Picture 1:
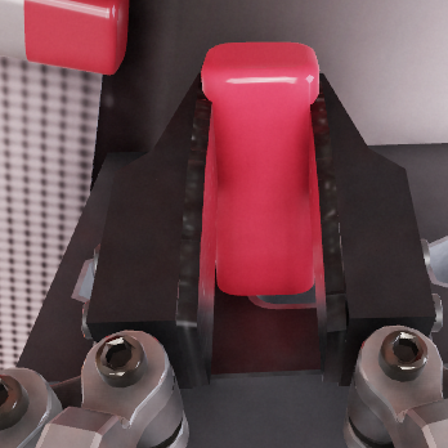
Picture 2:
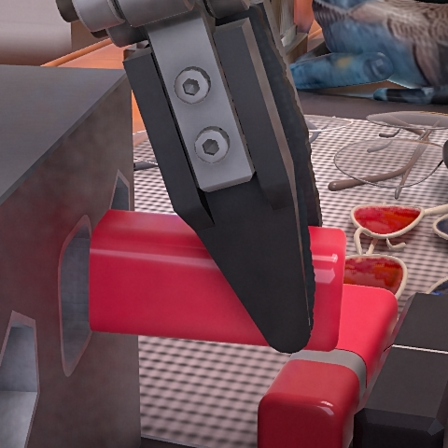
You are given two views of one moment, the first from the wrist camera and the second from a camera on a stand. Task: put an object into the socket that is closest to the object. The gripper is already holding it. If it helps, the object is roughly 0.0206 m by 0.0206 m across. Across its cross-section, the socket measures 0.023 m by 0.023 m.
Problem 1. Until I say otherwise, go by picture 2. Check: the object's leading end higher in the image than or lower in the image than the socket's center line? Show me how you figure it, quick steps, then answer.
Leading end at [101, 269], socket at [77, 294]
Gap along the axis ≈ 2.7 mm
Pushed straight in, it lands at [87, 268]
Its miss has a component of 26.0 px up in the image
Scale that way ≈ 5.34 px/mm
Offset = 26.0 / 5.34 = 4.9 mm
=> Higher

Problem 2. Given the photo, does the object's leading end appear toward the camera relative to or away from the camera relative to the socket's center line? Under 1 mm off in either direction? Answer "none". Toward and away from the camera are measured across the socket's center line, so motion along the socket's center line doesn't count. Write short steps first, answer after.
Picture 2: leading end at [101, 269], socket at [77, 294]
Picture 1: leading end at [266, 266], socket at [304, 269]
Let g be the gap along the axis, d the offset away from picture 2's camera, and s the offset downward in picture 2
s ≈ -4.9 mm
In picture 2 it looks 4.3 mm out along the axis: 0.97 g + 0.23 d = 4.3
In picture 1 it looks -8.4 mm across the axis (right is positive): -0.95 d + 0.3 s = -8.4
Solving: g = 2.7 mm, d = 7.3 mm
=> Away

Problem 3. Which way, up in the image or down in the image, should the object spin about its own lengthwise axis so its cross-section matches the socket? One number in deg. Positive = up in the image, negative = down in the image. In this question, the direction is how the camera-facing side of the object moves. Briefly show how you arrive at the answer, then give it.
Across its leading end, its midline runs from [101, 319] to [102, 217]
Matched to the socket, that would run from [101, 318] to [101, 217]
So it's rolled about 2° up in the image
=> -2

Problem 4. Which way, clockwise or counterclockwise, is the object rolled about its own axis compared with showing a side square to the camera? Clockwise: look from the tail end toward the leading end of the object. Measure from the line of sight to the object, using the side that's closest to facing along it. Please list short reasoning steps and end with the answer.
Across its leading end, its midline runs from [101, 319] to [102, 217]
Square to the camera, that would run from [96, 323] to [106, 215]
So it's rolled about 20° counterclockwise
=> Counterclockwise

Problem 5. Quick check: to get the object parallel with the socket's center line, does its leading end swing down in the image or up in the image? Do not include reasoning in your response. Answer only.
Down

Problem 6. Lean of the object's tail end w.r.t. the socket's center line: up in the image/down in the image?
Down

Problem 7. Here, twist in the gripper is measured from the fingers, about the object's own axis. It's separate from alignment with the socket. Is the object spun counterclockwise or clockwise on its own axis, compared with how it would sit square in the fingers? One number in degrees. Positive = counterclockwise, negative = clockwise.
-1
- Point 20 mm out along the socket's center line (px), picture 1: [305, 191]
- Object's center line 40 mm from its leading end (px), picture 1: [261, 86]
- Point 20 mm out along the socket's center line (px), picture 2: [185, 299]
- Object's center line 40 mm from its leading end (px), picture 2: [310, 287]
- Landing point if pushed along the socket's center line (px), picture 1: [266, 276]
